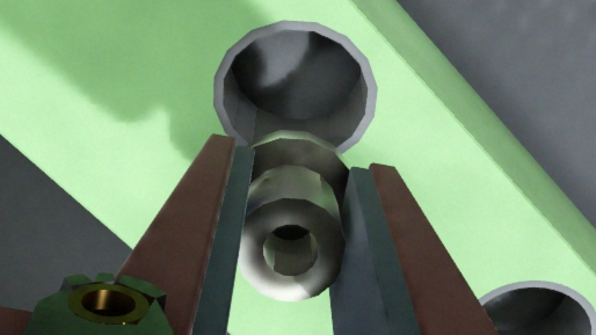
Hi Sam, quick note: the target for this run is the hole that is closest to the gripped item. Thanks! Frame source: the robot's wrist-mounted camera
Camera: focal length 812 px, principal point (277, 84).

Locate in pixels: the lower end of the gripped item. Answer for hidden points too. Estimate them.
(289, 195)
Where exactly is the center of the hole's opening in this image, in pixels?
(294, 96)
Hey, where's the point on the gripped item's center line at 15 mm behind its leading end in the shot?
(289, 223)
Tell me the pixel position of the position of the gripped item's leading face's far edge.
(287, 260)
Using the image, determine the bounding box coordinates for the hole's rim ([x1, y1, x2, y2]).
[222, 29, 367, 159]
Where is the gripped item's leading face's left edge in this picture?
(221, 192)
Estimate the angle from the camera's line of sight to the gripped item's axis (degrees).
17
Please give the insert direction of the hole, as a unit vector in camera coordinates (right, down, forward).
[0.04, -0.43, 0.90]
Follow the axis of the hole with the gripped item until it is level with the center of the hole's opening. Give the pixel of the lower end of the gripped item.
(291, 164)
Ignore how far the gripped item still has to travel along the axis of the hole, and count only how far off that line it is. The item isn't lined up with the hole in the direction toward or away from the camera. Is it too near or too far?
Too far
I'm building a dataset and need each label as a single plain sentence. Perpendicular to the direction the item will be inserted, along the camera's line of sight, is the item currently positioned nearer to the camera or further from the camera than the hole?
It is positioned further from the camera.
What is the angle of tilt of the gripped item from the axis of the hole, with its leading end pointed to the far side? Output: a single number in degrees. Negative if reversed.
16
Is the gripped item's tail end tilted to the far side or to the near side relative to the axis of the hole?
Near side
